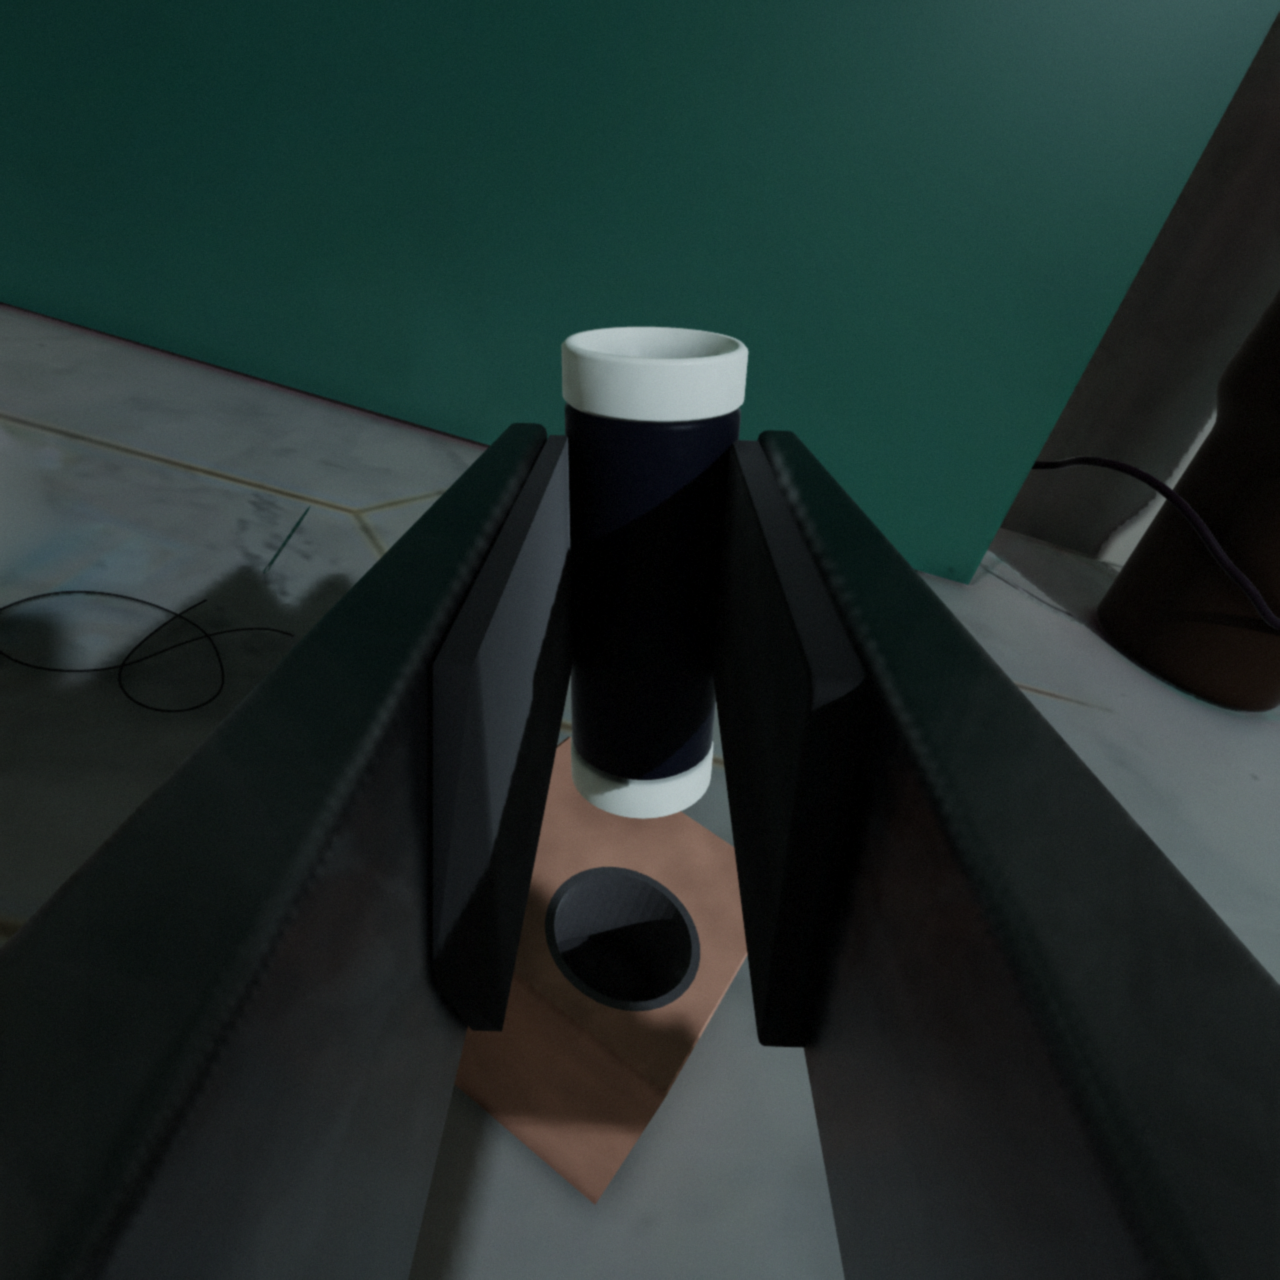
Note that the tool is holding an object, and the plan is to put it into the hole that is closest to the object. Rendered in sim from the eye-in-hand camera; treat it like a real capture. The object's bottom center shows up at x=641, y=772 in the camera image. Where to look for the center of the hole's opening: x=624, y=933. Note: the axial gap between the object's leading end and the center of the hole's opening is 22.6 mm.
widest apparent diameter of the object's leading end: 139 px
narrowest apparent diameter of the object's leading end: 90 px
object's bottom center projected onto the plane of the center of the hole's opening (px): x=597, y=874
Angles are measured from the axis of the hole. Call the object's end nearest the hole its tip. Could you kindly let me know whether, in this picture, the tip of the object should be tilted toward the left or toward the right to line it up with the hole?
The tip should be tilted toward the left.
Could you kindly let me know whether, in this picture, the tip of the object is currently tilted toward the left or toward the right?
The tip is tilted toward the right.
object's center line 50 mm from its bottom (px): x=652, y=409
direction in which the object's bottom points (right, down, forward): [-0.02, 0.86, 0.50]
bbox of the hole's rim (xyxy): [554, 873, 691, 1001]
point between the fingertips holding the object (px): x=648, y=558
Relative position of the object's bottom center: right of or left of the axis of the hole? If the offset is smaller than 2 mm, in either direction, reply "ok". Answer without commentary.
left
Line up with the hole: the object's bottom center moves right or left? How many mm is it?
right, 7.1 mm
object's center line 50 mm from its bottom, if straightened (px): x=781, y=441
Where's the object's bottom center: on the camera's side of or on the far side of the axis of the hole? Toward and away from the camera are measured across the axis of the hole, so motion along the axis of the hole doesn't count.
far side
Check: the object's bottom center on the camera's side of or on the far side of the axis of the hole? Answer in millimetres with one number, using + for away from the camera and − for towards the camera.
7.6
